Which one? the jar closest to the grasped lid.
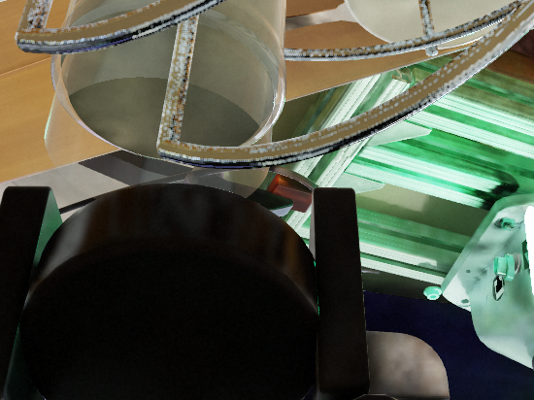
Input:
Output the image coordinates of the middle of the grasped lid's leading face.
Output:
x=181, y=294

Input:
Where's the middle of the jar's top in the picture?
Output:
x=168, y=100

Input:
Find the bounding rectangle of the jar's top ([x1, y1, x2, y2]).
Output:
[66, 28, 266, 160]

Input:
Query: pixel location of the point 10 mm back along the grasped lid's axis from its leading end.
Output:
x=175, y=341

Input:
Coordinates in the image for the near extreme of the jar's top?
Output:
x=176, y=29

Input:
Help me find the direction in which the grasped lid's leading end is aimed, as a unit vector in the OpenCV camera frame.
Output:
[-0.06, -0.55, 0.83]

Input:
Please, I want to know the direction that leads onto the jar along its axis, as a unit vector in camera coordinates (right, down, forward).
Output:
[-0.01, -0.78, 0.63]

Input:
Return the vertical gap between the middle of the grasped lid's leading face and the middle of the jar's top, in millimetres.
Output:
40.3 mm

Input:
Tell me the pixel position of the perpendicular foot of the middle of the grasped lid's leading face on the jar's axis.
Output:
x=137, y=289

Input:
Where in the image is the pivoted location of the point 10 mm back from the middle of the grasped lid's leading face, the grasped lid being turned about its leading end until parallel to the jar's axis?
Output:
x=174, y=353

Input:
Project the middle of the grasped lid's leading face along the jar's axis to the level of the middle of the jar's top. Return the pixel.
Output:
x=204, y=105

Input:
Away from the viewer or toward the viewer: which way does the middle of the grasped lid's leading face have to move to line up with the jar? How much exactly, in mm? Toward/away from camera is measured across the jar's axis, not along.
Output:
Toward, 0.1 mm

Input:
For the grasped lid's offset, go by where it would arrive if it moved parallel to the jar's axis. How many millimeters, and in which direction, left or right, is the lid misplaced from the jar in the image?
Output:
6.9 mm, right

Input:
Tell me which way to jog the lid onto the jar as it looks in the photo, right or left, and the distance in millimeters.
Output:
Left, 6.9 millimeters

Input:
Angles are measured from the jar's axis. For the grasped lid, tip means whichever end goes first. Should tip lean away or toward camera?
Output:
toward

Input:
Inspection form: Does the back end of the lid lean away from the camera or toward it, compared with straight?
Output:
The back end leans 17° toward the camera.
